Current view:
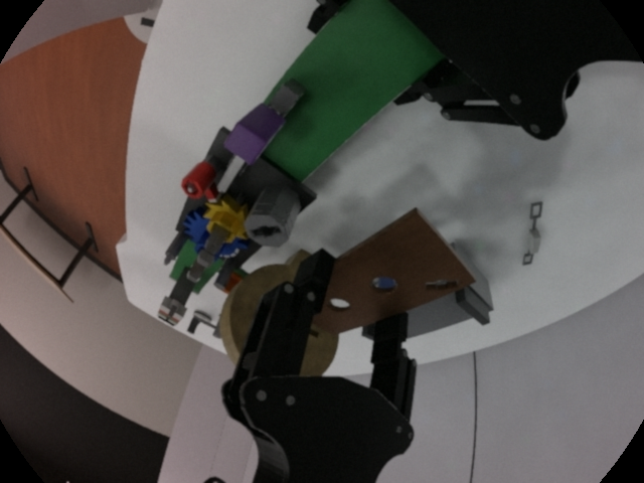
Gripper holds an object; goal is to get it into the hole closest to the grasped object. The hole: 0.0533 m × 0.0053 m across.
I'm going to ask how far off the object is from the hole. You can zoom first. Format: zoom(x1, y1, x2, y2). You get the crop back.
zoom(160, 123, 520, 483)
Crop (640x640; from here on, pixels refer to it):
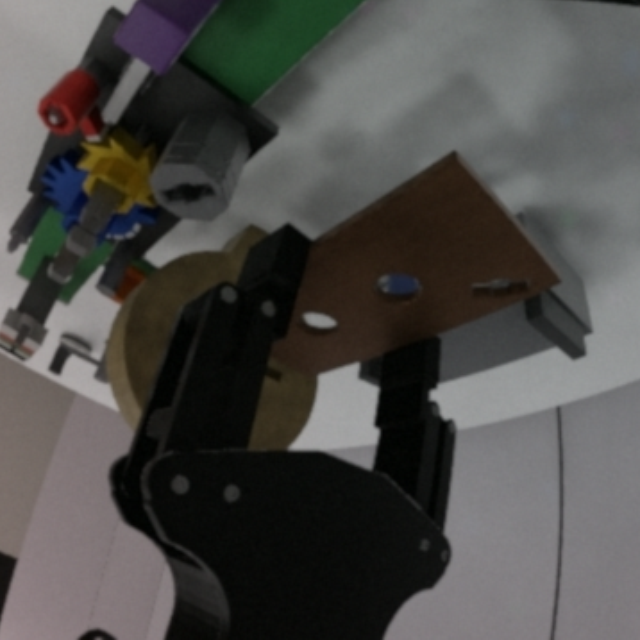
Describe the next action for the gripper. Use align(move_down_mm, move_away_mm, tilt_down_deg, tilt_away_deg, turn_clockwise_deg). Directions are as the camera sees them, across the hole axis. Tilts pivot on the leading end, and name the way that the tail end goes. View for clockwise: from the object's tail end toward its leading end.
align(0.4, 7.6, 1, -1, -4)
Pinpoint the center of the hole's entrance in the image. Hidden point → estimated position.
(233, 355)
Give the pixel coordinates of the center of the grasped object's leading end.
(258, 345)
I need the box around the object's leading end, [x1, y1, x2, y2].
[199, 306, 310, 378]
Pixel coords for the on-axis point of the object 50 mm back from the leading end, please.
(356, 303)
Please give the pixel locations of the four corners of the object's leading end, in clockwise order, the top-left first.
(203, 306), (310, 369), (308, 378), (199, 315)
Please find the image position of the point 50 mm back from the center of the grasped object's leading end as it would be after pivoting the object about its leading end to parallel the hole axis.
(355, 307)
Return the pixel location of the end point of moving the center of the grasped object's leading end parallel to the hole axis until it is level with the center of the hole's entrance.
(219, 359)
